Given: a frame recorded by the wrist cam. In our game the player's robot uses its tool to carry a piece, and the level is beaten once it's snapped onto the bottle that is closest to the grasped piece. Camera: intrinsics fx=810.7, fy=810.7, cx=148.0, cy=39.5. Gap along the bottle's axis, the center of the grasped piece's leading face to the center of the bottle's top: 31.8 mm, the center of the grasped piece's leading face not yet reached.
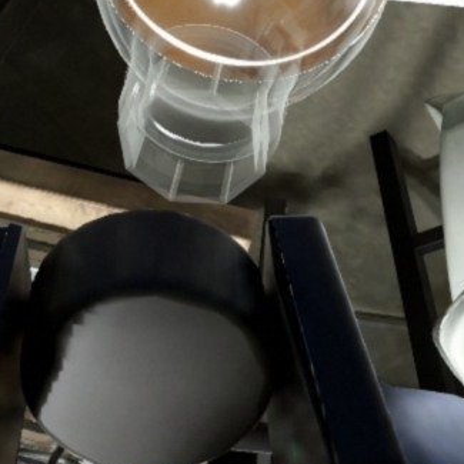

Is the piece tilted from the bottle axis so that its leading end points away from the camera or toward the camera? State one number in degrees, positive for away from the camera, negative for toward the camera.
11.2

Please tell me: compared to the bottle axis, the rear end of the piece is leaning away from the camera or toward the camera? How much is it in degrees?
Toward, 11.2 degrees

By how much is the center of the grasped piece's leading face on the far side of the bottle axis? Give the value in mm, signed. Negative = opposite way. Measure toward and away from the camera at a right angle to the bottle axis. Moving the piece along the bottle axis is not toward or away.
-0.3

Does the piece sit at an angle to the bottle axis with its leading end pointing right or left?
Left

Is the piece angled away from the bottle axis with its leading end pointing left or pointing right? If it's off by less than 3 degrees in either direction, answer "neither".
Left
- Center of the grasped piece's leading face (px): (148, 306)
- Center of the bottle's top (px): (189, 148)
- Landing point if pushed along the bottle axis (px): (188, 146)
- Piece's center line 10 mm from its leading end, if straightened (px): (130, 374)
